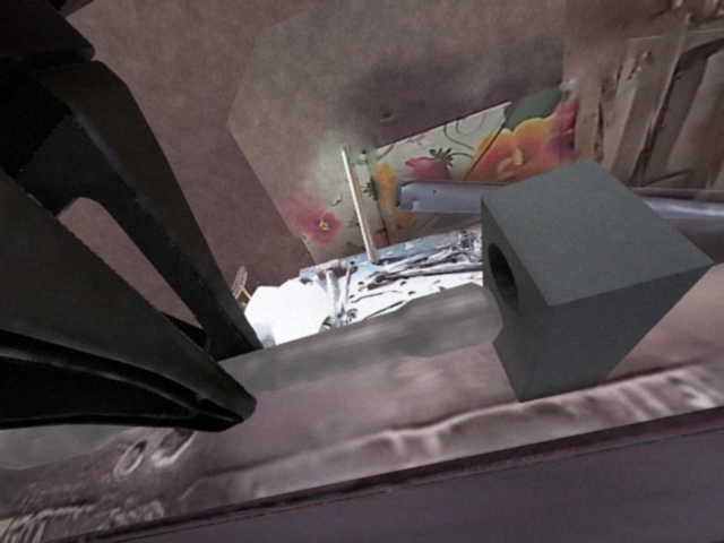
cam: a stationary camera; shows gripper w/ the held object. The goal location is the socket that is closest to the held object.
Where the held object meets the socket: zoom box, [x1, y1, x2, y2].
[310, 150, 610, 450]
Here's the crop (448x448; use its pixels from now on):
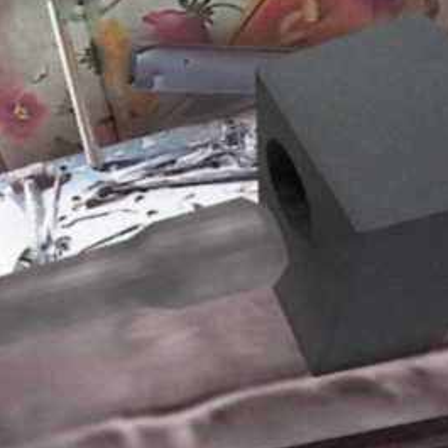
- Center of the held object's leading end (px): [274, 235]
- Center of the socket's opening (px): [287, 189]
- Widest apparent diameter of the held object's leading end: 80 px
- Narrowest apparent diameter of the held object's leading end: 16 px
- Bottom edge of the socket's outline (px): [306, 242]
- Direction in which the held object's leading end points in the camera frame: [0.94, -0.30, -0.17]
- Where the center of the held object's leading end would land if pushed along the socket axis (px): [302, 227]
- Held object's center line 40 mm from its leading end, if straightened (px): [44, 297]

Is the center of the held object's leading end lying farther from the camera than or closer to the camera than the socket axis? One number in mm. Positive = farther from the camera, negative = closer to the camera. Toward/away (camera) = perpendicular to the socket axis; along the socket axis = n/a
-1

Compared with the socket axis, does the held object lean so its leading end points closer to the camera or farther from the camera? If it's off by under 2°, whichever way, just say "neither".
neither
